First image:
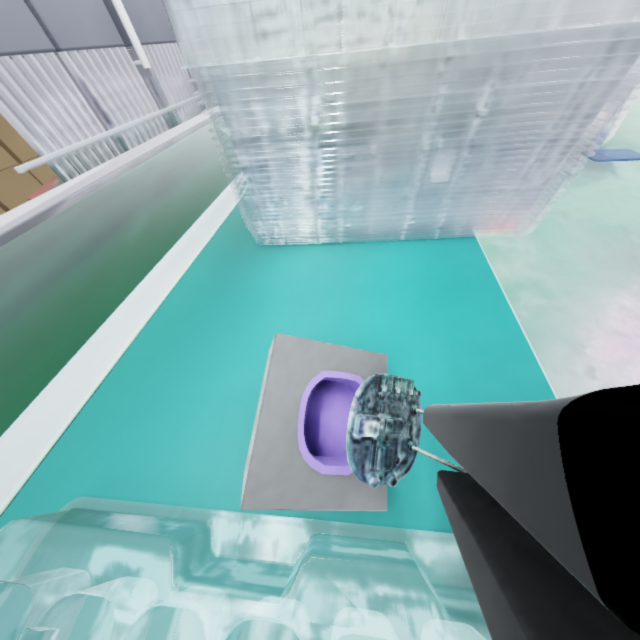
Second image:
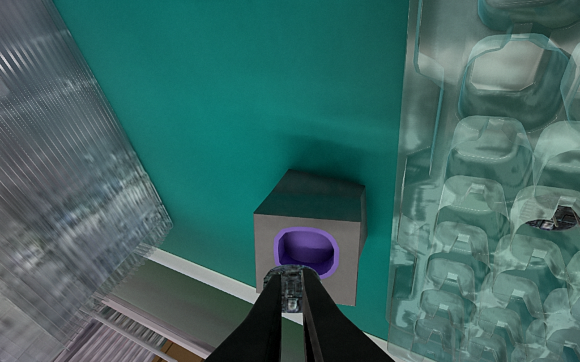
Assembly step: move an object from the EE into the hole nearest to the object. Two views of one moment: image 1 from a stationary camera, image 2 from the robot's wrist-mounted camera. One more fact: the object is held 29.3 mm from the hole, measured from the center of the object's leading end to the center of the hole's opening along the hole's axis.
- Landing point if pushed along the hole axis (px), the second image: [303, 253]

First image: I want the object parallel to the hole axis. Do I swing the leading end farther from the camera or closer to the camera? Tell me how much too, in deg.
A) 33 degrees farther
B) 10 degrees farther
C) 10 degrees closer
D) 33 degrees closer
B

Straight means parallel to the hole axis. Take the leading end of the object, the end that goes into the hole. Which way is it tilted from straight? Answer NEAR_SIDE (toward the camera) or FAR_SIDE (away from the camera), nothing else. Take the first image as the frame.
NEAR_SIDE
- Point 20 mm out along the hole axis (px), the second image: [298, 276]
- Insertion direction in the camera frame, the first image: [-0.29, 0.32, 0.90]

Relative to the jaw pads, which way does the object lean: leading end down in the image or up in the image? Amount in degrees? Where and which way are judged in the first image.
0 degrees
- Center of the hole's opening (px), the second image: [305, 253]

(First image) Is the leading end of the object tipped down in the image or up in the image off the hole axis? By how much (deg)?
Up, 11 degrees

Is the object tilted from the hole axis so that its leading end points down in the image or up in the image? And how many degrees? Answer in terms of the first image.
Up, 11 degrees
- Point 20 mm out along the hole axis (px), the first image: [365, 424]
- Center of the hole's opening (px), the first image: [338, 418]
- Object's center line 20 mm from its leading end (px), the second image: [292, 316]
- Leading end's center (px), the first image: [385, 425]
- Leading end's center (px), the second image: [291, 288]

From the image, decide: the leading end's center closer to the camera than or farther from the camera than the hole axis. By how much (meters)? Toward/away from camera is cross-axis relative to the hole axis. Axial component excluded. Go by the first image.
0.000 m
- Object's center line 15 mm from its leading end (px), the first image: [444, 456]
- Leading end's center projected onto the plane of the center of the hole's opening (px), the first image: [339, 415]
